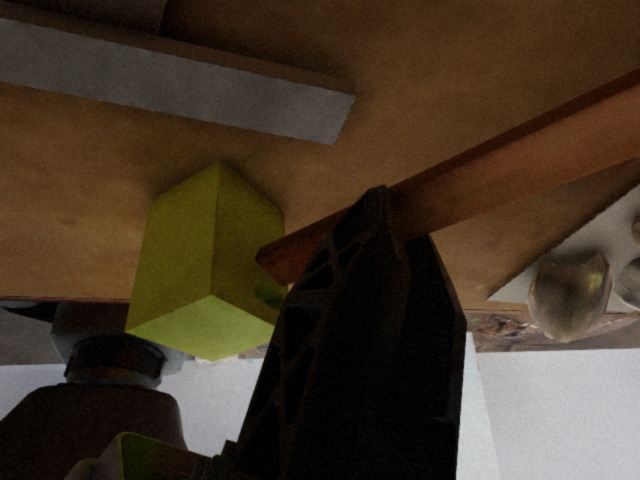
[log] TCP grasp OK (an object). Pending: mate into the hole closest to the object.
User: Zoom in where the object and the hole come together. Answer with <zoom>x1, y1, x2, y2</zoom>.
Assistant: <zoom>250, 190, 370, 310</zoom>
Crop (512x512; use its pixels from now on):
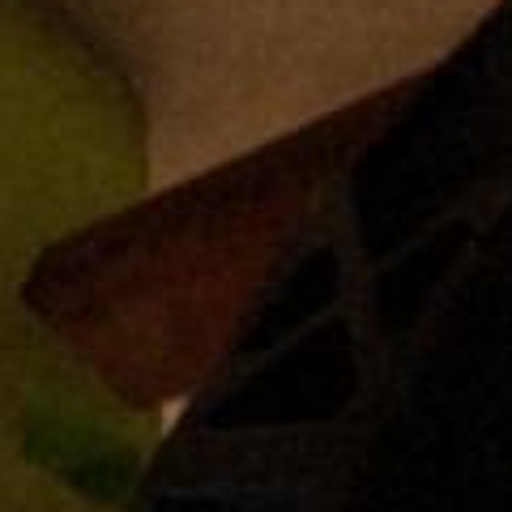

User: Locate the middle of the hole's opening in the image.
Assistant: (82, 451)

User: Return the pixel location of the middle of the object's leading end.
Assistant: (93, 328)

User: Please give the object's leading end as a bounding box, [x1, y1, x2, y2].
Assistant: [15, 240, 166, 416]

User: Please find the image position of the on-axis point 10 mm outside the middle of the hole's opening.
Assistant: (175, 414)

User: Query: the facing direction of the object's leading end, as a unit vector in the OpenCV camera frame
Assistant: [-0.73, 0.32, 0.60]

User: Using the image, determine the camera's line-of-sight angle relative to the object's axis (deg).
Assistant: 45 deg

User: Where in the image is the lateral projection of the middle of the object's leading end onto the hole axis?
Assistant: (128, 433)

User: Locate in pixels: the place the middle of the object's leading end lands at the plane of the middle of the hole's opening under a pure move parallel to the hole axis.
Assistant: (48, 348)

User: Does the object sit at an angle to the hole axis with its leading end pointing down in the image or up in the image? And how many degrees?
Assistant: Up, 1 deg

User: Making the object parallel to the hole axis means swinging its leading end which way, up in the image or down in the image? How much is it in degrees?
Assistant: Down, 1 deg

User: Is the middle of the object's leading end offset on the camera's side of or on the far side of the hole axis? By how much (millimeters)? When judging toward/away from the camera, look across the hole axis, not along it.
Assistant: Far side, 1 mm

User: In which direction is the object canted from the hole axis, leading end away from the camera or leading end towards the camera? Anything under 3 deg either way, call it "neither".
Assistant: Away

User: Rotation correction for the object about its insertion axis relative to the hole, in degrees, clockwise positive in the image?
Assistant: -22

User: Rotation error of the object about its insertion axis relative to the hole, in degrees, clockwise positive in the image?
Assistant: +22

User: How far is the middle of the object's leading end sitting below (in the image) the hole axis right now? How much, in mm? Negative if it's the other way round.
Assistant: -10

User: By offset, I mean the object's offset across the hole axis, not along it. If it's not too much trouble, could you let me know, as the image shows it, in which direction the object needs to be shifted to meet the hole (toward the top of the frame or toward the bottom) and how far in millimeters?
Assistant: Toward the bottom of the frame, 10 mm

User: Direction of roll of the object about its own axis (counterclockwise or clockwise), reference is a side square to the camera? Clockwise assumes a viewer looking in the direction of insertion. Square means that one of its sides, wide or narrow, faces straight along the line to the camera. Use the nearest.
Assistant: Counterclockwise
